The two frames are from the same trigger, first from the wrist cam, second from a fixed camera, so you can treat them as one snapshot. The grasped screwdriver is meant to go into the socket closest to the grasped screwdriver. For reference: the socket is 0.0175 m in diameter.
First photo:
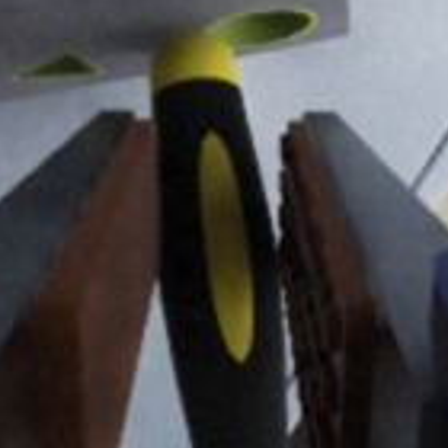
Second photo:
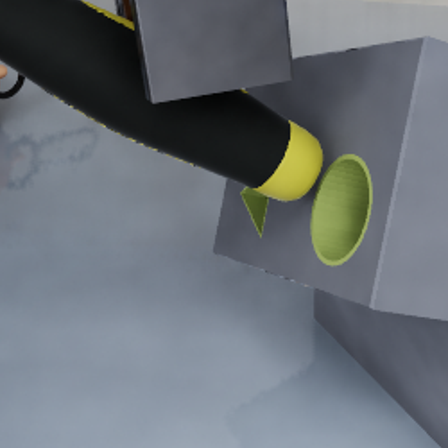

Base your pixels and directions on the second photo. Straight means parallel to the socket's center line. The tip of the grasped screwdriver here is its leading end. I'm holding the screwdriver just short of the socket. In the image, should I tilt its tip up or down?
Up
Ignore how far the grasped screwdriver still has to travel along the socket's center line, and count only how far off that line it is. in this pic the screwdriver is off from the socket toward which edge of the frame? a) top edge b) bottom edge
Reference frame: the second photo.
a
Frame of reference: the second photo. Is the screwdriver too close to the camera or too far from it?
Too far
